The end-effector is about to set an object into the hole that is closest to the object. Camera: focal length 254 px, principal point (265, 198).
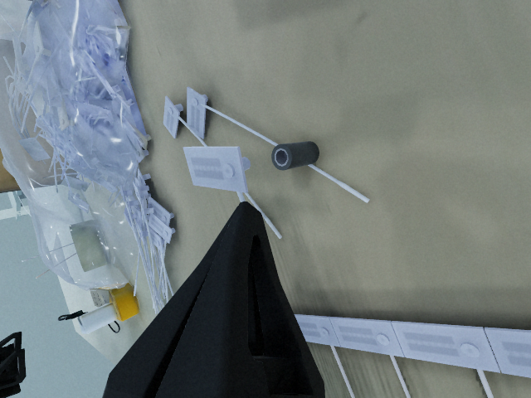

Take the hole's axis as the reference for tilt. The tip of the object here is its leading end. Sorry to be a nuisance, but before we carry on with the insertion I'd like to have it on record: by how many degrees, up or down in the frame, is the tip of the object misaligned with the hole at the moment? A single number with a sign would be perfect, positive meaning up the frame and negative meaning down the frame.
+10°
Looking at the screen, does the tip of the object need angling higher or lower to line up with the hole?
Lower
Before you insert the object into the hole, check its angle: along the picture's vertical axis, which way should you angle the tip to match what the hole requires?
Down
